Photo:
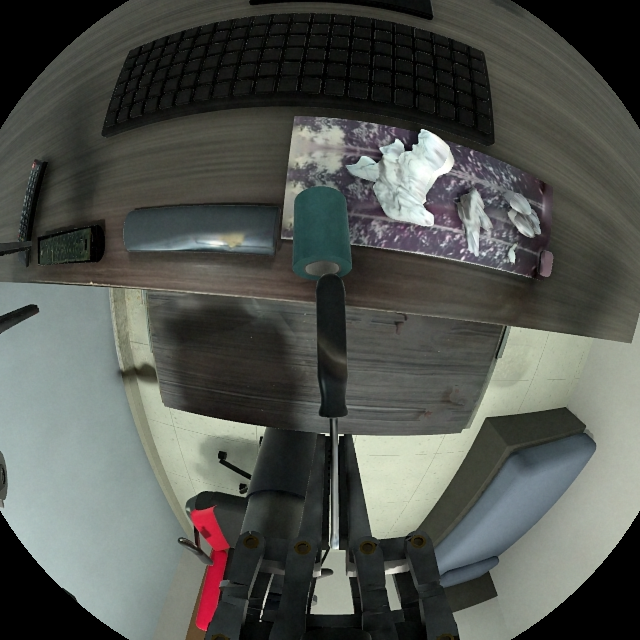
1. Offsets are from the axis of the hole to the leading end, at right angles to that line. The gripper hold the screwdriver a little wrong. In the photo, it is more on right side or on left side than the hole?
Right side
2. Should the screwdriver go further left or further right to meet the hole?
left
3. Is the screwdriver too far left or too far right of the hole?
right
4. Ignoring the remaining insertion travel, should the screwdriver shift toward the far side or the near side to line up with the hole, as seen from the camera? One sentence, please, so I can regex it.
It should shift toward the near side.
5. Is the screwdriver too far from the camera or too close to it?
Too far from the camera, by 8.4 mm.
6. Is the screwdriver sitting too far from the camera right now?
Yes
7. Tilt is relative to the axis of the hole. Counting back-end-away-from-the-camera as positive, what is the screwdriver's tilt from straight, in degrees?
2 degrees
